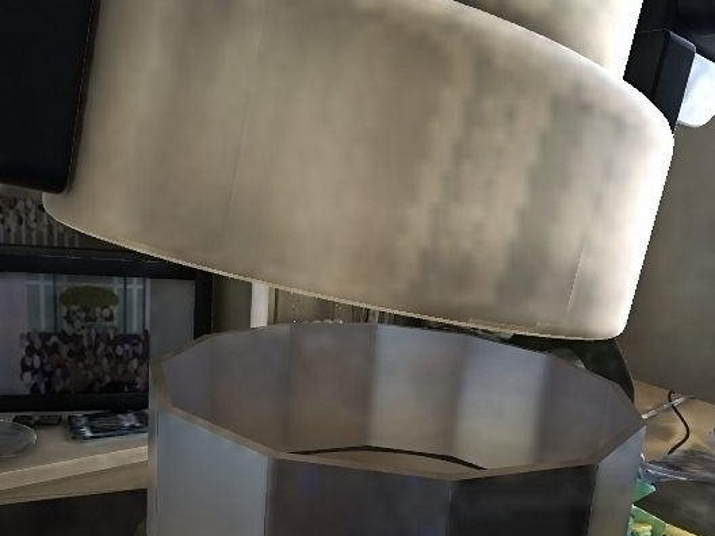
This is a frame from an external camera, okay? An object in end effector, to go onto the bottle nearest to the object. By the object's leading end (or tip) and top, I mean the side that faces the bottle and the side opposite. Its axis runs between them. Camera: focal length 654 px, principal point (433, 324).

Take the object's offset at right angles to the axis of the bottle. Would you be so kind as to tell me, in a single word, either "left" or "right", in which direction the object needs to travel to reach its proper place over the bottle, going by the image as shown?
right

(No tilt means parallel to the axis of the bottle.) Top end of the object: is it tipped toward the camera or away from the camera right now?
away

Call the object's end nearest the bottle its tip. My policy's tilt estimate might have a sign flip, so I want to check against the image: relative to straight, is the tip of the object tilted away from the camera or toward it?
The tip is tilted toward the camera.

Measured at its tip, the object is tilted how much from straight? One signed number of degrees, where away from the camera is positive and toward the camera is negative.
-3°

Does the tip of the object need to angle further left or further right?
Further right

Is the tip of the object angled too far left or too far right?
Too far left

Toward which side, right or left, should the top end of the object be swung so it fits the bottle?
left
